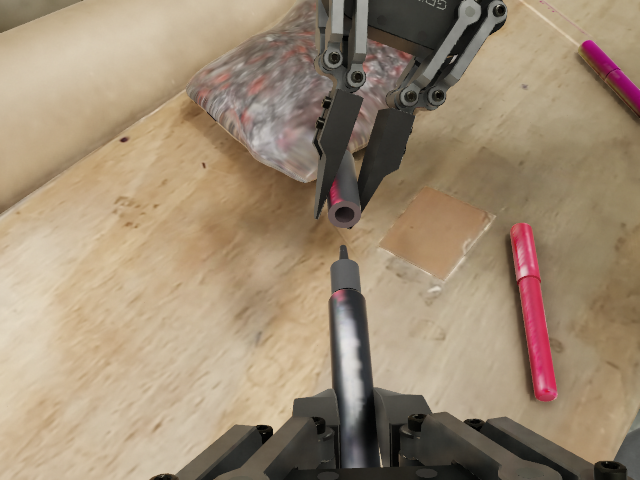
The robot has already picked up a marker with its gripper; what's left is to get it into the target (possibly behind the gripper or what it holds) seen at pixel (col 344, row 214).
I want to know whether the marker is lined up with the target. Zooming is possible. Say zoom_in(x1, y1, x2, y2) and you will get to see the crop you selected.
zoom_in(240, 110, 420, 290)
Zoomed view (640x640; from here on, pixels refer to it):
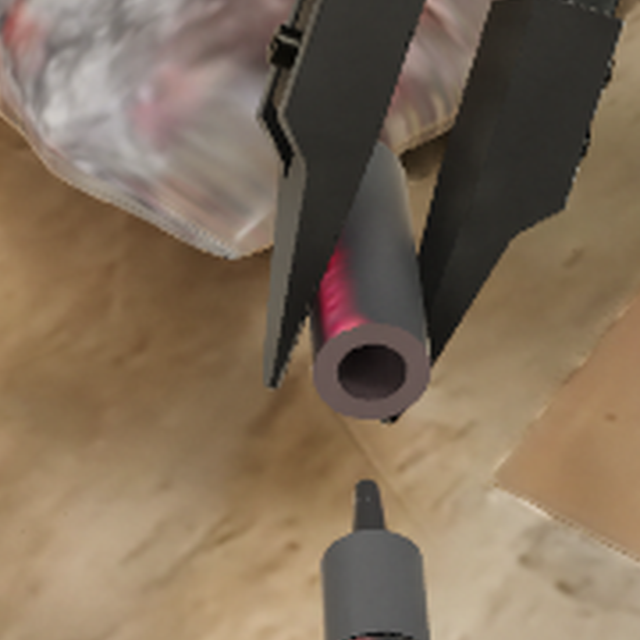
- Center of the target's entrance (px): (372, 372)
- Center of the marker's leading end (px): (366, 486)
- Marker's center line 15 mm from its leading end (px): (372, 582)
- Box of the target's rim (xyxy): [337, 343, 407, 400]
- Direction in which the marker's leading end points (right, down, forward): [-0.02, -0.71, 0.71]
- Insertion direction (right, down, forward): [-0.03, -0.62, 0.78]
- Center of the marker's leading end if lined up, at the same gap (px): (388, 531)
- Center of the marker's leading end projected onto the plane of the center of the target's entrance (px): (351, 328)
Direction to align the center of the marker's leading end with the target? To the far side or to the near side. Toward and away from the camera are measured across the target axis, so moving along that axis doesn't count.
Far side
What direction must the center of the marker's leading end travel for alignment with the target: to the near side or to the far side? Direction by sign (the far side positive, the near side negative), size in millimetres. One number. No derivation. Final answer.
7.1
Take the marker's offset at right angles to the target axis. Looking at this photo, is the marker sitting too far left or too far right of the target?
It's sitting too far left.
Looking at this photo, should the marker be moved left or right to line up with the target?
It should be moved right.
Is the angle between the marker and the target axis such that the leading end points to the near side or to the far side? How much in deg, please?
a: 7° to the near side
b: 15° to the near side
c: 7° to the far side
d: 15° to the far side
a
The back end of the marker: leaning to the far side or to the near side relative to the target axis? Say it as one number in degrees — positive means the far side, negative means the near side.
7
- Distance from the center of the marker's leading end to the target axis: 7.4 mm
